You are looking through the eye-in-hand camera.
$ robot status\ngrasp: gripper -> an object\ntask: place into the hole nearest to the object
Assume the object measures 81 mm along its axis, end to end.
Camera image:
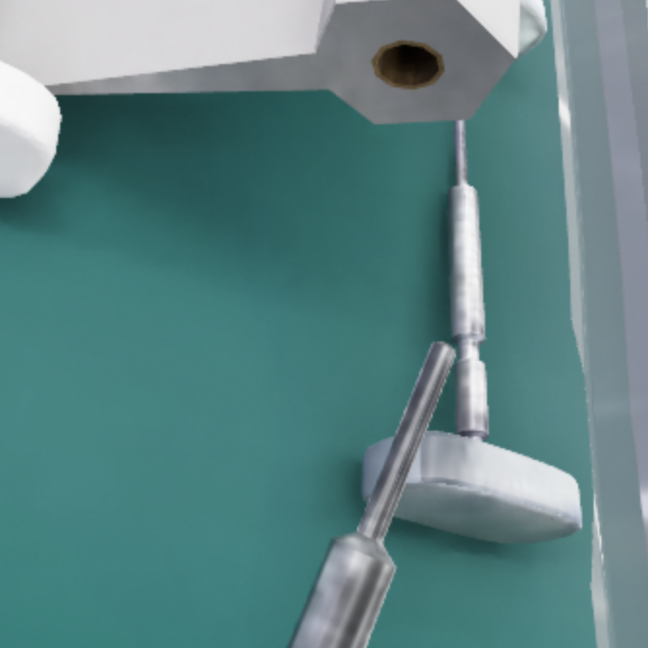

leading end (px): (445, 344)
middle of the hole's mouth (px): (408, 65)
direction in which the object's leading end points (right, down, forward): [0.40, -0.87, 0.28]
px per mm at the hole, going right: 9.1
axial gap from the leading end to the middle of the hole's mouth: 33.1 mm
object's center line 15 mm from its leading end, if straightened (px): (434, 516)
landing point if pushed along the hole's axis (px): (464, 59)
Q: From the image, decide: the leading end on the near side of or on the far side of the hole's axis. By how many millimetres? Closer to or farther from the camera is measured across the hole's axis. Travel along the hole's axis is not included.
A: 1.5 mm to the near side
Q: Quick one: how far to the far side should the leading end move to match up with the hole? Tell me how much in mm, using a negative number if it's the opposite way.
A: 1.5
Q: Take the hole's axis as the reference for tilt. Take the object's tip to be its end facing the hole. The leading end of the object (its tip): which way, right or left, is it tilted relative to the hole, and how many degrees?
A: Right, 17°
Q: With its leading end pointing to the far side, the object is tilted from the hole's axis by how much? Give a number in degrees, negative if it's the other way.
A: -9
